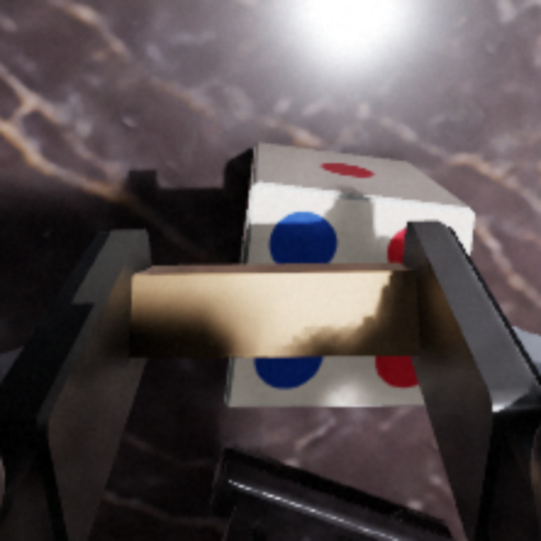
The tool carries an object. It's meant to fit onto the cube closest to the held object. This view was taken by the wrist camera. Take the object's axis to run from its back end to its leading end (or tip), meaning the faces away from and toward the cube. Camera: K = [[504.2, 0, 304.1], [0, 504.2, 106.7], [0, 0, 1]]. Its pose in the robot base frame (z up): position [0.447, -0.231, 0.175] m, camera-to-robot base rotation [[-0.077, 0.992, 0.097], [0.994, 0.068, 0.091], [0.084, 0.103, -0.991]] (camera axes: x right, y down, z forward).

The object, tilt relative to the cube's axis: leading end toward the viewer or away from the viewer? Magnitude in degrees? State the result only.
away, 18°

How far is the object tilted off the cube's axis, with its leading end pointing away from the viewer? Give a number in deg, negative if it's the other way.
+18

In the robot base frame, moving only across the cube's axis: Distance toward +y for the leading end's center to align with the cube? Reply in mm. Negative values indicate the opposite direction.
+19.9

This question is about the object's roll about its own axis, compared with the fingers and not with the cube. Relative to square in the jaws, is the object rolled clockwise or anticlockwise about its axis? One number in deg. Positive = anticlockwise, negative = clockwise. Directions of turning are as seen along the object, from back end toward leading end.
-1

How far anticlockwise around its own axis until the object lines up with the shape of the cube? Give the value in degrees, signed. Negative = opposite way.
-3

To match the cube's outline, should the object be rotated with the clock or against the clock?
with

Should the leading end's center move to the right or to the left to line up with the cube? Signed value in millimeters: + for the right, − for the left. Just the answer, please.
+15.2

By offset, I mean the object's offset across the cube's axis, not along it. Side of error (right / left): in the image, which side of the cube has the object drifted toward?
Left

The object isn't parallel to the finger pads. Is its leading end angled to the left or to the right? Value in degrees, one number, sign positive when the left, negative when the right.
+2

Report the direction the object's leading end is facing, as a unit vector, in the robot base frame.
[0.31, 0.02, -0.95]

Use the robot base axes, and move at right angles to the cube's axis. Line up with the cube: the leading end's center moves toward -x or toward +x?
+x

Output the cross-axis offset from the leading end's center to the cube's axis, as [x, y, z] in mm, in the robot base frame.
[13.2, 19.9, 0.0]

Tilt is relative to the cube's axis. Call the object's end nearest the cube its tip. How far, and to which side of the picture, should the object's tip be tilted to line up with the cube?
4° to the right

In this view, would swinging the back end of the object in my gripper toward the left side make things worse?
No

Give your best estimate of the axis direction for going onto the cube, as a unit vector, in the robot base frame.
[0.00, 0.00, -1.00]

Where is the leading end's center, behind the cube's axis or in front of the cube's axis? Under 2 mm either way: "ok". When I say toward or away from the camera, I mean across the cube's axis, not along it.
in front

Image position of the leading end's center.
(275, 300)

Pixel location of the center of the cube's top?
(352, 303)

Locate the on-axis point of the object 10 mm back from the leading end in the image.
(277, 310)

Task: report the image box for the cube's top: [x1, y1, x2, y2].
[226, 185, 478, 412]

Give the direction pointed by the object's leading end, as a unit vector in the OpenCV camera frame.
[-0.08, 0.21, 0.97]

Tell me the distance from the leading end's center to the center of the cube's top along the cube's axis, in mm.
25.7 mm

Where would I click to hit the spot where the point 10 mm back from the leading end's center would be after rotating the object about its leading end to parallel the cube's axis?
(277, 329)

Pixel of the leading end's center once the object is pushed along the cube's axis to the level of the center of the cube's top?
(272, 246)

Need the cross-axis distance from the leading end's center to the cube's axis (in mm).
23.9 mm
